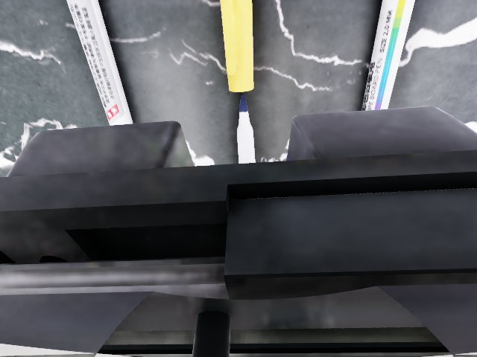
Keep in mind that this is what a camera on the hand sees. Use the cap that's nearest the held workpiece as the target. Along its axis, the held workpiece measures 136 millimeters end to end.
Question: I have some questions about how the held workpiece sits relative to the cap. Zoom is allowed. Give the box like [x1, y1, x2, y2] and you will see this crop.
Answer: [200, 60, 300, 160]
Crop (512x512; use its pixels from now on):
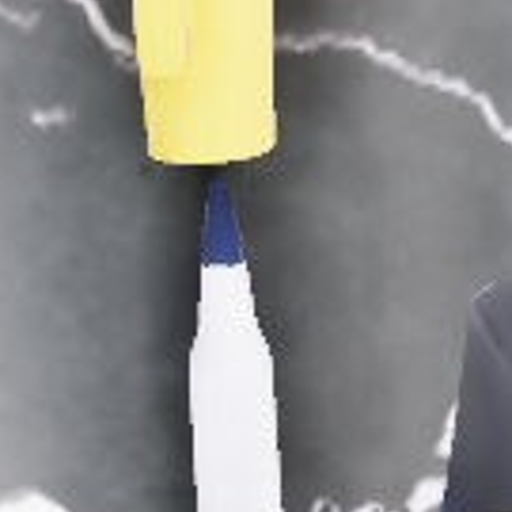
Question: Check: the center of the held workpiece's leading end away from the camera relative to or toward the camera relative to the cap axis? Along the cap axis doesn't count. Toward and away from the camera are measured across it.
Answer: away
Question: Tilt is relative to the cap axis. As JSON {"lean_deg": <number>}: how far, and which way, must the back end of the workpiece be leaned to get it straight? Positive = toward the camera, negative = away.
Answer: {"lean_deg": -6}
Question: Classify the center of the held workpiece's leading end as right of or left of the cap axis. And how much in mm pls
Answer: 0 mm
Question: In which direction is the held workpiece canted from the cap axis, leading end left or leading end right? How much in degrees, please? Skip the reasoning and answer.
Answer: left, 1°
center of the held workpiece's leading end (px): (217, 178)
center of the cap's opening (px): (211, 149)
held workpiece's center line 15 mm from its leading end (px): (228, 343)
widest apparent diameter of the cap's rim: 107 px
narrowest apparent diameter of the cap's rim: 23 px
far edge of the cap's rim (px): (211, 138)
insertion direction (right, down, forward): [-0.07, -0.85, -0.52]
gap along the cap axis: 3 mm
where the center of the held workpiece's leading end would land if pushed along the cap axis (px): (215, 139)
